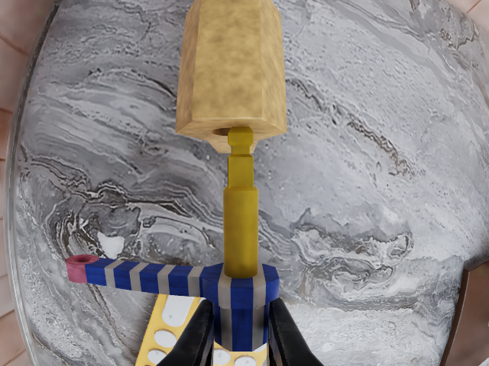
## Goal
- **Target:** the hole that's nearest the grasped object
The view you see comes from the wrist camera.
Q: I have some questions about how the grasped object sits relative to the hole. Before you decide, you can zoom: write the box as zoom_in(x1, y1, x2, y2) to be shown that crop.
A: zoom_in(120, 50, 320, 250)
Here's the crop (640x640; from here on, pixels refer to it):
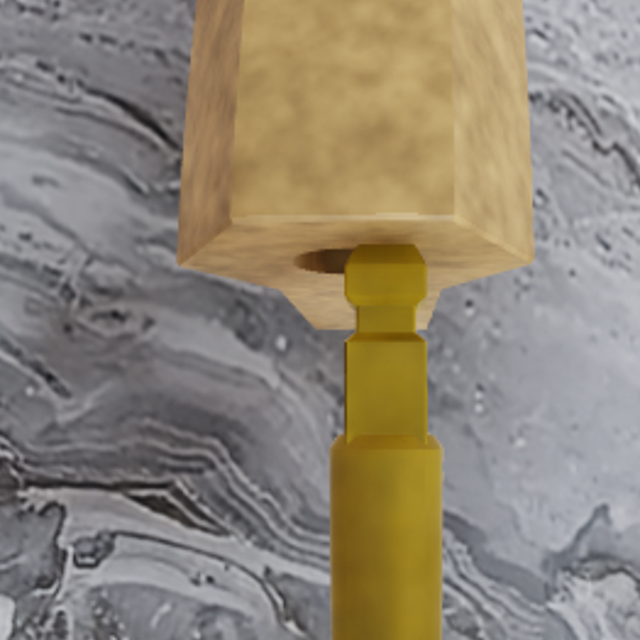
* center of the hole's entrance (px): (353, 262)
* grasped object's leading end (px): (386, 249)
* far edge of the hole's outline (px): (354, 275)
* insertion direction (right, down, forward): [0.00, -1.00, 0.01]
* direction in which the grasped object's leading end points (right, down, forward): [0.00, -1.00, 0.00]
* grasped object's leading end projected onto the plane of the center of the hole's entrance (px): (386, 241)
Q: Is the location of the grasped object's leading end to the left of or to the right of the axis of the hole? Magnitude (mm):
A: right, 3.8 mm
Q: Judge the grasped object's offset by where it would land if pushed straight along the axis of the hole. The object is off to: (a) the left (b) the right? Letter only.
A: b
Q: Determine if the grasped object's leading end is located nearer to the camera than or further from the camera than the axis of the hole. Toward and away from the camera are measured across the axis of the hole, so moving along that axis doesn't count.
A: nearer
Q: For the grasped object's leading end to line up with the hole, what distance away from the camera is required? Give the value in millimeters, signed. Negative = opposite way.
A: 10.3
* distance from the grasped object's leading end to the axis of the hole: 11.0 mm
